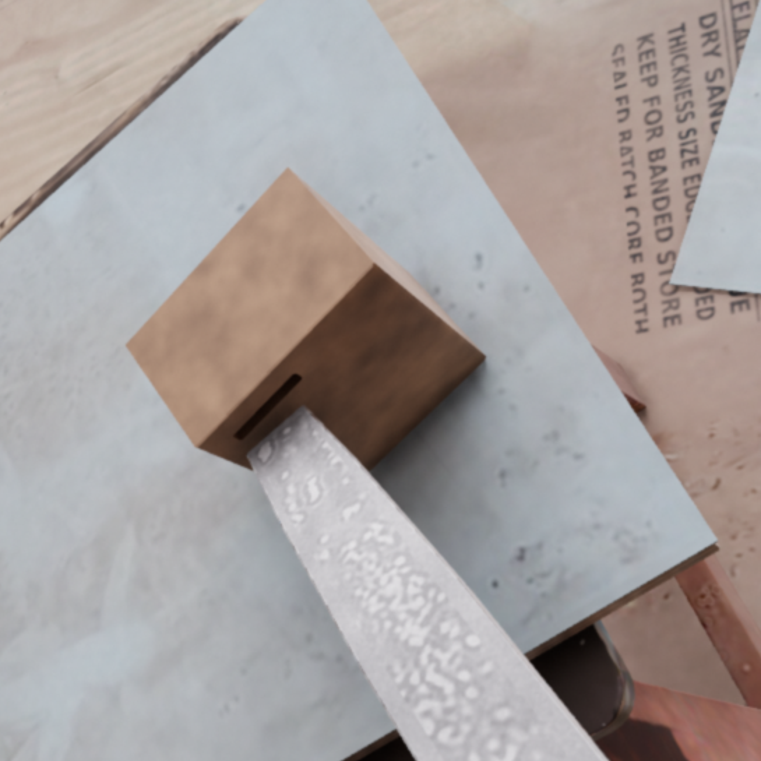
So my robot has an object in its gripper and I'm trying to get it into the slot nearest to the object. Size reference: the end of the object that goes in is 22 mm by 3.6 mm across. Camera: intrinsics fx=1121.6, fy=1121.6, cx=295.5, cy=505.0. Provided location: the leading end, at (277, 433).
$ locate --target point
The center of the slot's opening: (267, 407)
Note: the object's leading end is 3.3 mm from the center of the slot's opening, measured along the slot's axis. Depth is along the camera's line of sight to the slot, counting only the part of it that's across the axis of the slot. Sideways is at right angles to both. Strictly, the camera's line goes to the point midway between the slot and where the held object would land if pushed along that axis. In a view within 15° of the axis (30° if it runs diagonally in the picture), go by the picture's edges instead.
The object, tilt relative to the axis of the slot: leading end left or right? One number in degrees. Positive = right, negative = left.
1
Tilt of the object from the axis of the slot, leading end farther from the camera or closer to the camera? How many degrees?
farther, 21 degrees
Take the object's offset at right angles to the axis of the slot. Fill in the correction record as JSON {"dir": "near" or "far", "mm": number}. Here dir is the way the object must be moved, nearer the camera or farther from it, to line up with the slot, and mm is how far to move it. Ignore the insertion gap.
{"dir": "near", "mm": 7.2}
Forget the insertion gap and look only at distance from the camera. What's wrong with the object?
Too far from the camera.
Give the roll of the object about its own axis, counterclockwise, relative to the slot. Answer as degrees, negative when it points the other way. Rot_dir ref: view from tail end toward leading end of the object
-9
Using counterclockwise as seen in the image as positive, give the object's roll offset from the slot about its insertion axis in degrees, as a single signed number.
-9
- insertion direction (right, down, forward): [-0.51, -0.71, 0.48]
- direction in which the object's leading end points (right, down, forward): [-0.36, -0.54, 0.76]
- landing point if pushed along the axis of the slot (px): (271, 424)
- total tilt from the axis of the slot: 21 degrees
